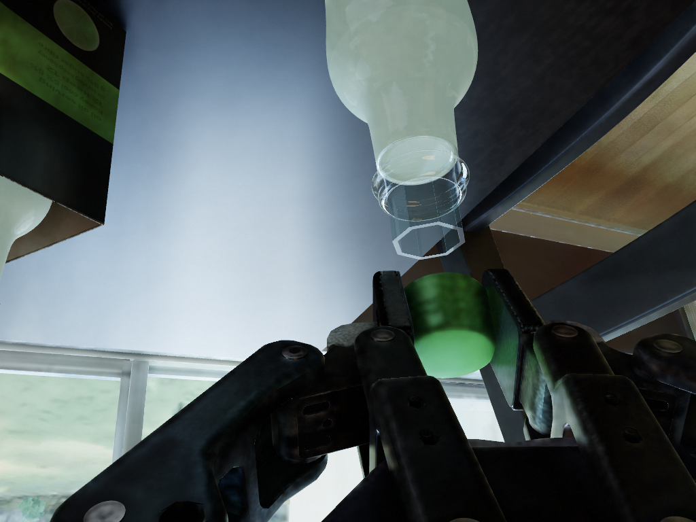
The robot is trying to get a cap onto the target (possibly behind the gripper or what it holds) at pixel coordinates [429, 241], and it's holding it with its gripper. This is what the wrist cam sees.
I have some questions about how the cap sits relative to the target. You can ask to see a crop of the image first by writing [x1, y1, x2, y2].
[340, 200, 540, 400]
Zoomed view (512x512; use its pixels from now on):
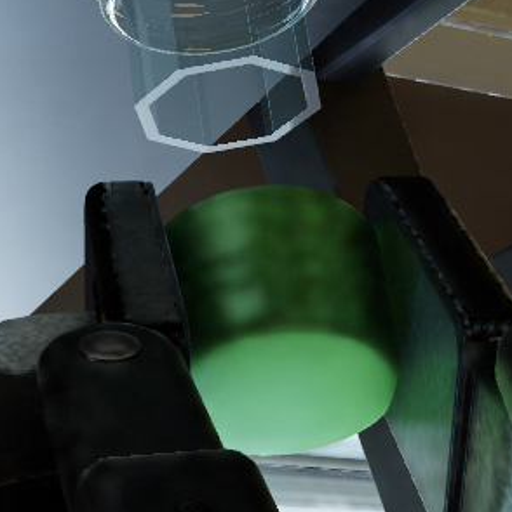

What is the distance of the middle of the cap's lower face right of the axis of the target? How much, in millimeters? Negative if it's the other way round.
0.9

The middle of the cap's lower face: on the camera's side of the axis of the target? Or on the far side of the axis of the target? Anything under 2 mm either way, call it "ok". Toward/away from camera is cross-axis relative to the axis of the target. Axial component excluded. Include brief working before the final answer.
Leading end at (260, 257), target at (229, 106)
Gap along the axis ≈ 13.6 mm
Pushed straight on, it lands at (243, 147)
Its miss has a component of 42.7 px away from the camera
Scale that way ≈ 4.35 px/mm
Offset = 42.7 / 4.35 = 9.8 mm
So: Far side

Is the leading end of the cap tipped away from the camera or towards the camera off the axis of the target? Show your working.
If it were straight, the cap would be seen about 66° from end-on
It's seen about 52° from end-on
Its rear end leans 66 - 52 = 14° towards the camera, so its leading end points away from the camera
So: Away

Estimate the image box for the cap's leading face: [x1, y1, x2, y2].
[141, 180, 378, 327]

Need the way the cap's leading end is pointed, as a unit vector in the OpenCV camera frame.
[-0.02, -0.74, 0.67]
